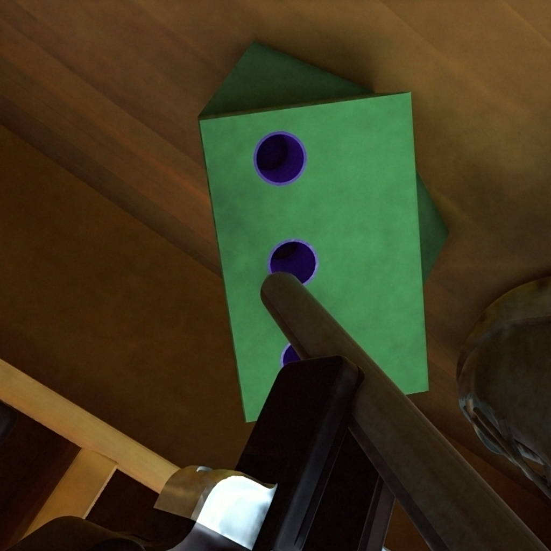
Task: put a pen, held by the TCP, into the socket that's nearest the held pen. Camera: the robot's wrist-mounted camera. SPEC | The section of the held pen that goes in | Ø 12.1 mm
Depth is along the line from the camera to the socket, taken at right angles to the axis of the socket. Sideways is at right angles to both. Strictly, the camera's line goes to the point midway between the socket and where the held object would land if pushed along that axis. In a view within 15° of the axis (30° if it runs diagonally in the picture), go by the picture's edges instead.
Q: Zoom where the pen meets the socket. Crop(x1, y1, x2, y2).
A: crop(160, 190, 360, 390)
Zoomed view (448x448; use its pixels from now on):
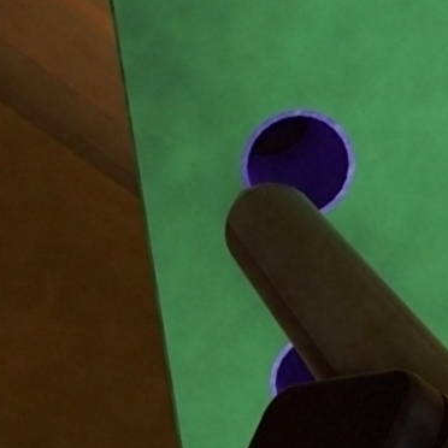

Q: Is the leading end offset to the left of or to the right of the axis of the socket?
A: left

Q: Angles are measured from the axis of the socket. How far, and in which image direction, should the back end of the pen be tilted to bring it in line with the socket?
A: 6° to the left

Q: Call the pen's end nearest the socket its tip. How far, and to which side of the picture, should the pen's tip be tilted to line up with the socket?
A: 6° to the right

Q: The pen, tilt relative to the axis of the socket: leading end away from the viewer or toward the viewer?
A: toward

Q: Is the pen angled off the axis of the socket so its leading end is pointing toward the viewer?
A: yes
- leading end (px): (246, 198)
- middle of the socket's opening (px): (298, 165)
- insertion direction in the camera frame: [-0.12, -0.27, 0.96]
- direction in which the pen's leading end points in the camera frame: [-0.26, -0.31, 0.92]
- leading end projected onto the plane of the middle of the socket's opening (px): (234, 168)
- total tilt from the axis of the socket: 8°
